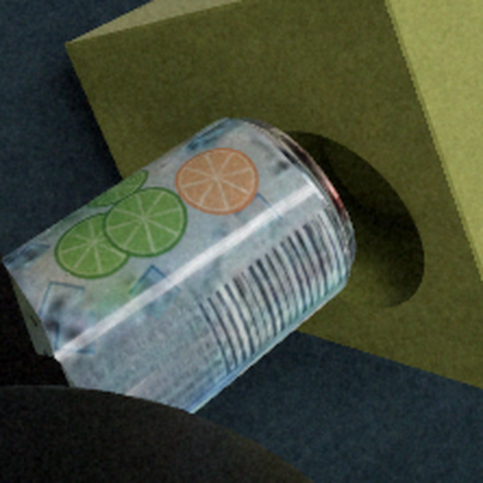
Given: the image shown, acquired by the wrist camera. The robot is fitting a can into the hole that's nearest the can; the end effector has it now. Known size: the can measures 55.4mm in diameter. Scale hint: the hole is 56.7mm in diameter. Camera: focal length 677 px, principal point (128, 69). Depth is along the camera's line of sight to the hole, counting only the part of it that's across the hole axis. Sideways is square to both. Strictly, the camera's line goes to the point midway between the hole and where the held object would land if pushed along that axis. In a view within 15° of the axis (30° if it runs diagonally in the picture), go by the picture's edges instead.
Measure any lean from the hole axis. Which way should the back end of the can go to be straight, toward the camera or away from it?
Toward the camera, by 11°.

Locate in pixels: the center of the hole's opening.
(328, 220)

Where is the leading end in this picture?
(286, 194)

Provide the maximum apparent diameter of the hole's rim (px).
214

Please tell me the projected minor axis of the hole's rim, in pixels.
125

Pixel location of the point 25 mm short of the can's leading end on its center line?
(218, 244)

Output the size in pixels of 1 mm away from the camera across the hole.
2.2

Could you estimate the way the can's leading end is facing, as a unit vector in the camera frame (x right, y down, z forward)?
[0.81, -0.47, 0.35]

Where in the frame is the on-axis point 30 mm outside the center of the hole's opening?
(260, 280)

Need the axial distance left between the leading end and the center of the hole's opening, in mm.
8.1

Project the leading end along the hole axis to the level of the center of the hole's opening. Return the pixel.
(304, 179)

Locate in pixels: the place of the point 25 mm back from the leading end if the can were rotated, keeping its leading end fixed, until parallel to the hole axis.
(226, 242)
